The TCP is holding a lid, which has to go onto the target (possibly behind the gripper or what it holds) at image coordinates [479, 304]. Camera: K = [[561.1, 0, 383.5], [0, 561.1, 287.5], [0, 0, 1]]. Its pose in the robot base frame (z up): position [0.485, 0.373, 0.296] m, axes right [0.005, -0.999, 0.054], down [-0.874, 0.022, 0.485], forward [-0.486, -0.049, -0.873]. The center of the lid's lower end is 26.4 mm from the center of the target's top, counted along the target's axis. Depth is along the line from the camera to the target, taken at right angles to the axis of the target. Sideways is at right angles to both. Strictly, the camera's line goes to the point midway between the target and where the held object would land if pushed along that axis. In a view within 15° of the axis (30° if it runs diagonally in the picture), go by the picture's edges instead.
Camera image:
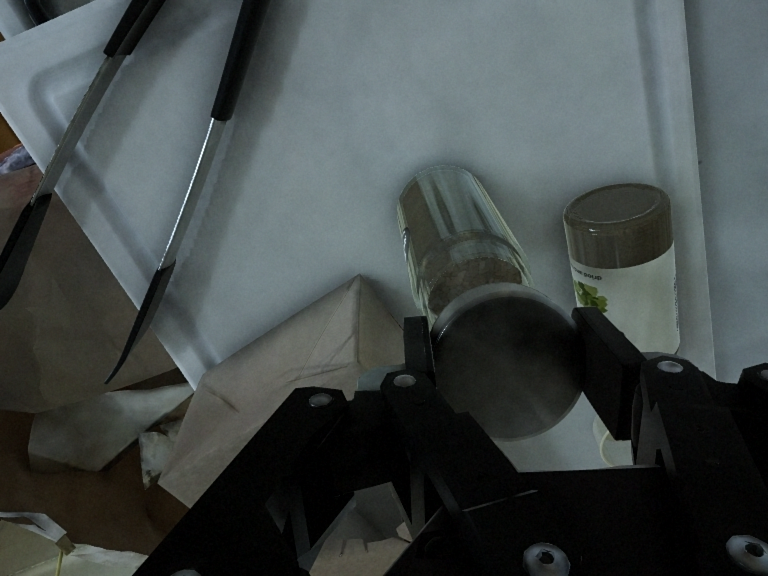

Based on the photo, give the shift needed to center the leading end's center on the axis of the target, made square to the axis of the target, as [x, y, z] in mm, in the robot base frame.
[2.2, 1.1, 0.0]
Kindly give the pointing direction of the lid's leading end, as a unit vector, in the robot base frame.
[-0.32, -0.06, -0.95]
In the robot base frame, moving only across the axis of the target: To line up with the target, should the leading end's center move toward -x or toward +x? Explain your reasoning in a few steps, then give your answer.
Move to the right ≈ -0.1 mm, along [0.39, -0.92, 0.00]
Move further from the camera ≈ -2.4 mm, along [-0.92, -0.39, 0.00]
x: -0.1 × 0.39 + -2.4 × -0.92 = 2.2 mm
Answer: +x
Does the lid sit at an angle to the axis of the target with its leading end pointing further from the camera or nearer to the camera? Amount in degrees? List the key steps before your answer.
If it were straight, the lid would be seen about 39° from end-on
It's seen about 20° from end-on
Its rear end leans 39 - 20 = 19° nearer to the camera, so its leading end points further from the camera
Answer: further, 19 degrees
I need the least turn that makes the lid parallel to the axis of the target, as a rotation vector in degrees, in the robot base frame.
[4, -19, 0]
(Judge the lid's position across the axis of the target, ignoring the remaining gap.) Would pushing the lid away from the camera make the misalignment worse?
Yes
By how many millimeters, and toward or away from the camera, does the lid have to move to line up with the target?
2.4 mm toward the camera.
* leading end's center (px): x=499, y=355
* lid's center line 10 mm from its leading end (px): x=506, y=365
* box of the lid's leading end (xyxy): [425, 281, 574, 425]
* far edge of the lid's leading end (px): x=527, y=419
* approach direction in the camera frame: [-0.05, -0.49, 0.87]
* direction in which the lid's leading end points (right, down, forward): [0.01, -0.18, 0.98]
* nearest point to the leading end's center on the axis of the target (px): x=497, y=349
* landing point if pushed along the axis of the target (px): x=481, y=309
